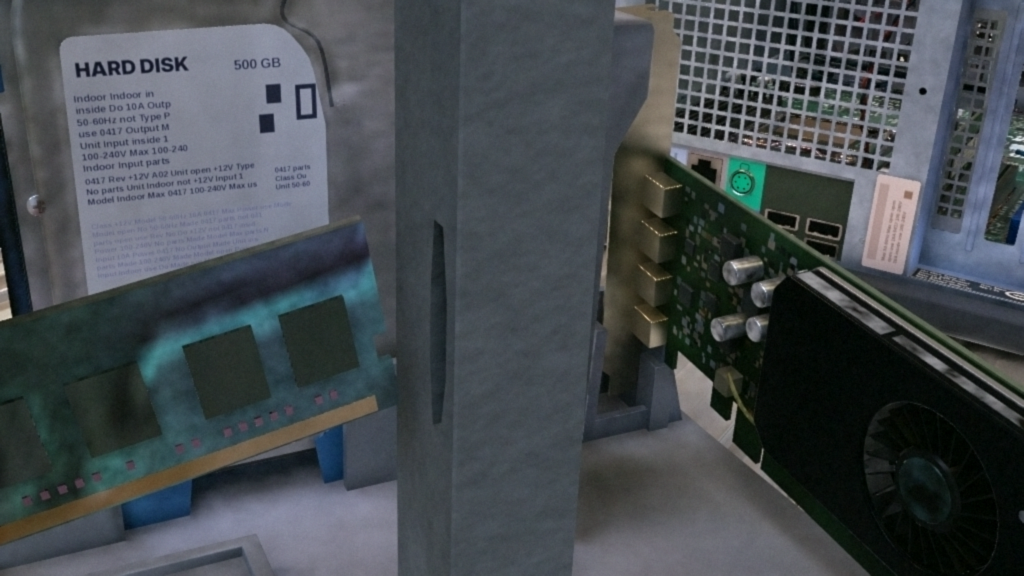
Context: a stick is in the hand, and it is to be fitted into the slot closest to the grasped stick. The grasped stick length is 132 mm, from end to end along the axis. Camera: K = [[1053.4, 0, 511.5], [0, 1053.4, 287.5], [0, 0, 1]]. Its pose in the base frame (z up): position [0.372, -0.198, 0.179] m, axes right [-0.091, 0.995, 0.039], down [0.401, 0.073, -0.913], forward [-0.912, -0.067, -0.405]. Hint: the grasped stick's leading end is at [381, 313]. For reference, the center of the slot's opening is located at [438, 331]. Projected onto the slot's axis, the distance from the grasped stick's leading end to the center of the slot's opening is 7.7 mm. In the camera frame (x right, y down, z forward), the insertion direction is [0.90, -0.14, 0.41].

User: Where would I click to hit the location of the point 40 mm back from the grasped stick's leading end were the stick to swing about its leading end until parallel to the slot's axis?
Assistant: [83, 361]
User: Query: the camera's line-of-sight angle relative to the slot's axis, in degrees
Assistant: 70°
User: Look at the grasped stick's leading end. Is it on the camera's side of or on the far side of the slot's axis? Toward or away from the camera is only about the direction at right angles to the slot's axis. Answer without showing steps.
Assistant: far side
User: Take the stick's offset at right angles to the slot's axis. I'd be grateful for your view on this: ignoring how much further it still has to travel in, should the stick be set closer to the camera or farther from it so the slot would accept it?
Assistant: closer
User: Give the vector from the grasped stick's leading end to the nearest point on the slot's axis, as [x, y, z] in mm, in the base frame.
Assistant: [2.2, 1.3, -3.2]
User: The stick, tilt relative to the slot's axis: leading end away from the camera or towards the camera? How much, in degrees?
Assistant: towards, 6°
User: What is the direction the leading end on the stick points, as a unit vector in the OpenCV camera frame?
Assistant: [0.90, -0.30, 0.32]
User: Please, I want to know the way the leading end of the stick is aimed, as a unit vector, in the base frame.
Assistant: [-0.49, 0.85, 0.18]
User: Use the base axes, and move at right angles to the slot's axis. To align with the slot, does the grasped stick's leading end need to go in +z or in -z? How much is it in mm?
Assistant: -z, 3.2 mm
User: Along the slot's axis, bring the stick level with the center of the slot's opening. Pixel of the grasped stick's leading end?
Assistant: [431, 305]
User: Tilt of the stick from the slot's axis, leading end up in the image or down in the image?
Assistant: up
